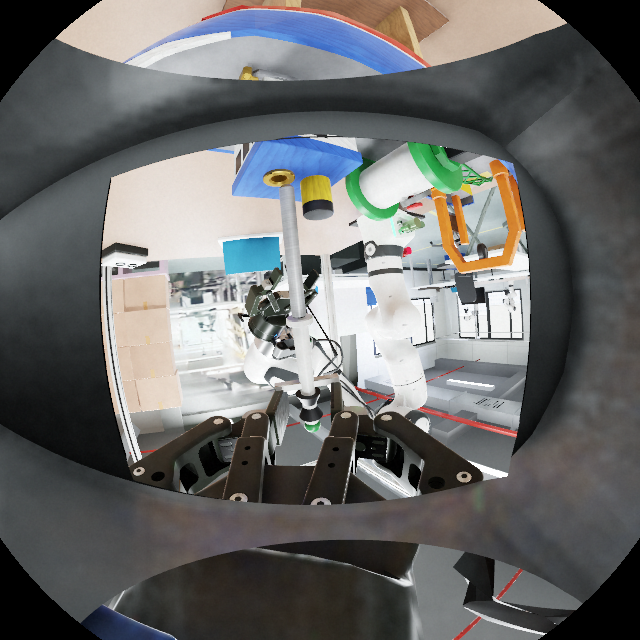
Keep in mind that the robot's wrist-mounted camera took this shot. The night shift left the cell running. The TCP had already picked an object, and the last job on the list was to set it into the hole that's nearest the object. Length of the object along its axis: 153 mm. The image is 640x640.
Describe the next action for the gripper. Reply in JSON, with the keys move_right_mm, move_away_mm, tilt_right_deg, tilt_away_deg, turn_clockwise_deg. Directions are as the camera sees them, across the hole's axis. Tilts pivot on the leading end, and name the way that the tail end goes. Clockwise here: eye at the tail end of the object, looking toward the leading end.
{"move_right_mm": -3.5, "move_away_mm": 0.0, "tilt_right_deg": -1, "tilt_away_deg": -16, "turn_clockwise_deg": 0}
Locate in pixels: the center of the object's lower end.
[286, 184]
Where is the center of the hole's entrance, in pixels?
[279, 179]
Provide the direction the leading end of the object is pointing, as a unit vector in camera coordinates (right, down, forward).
[-0.08, -0.95, -0.30]
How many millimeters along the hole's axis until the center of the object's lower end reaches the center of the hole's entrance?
3.4 mm
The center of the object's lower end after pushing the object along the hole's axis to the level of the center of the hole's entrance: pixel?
[285, 179]
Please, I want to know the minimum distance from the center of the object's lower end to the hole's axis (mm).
3.5
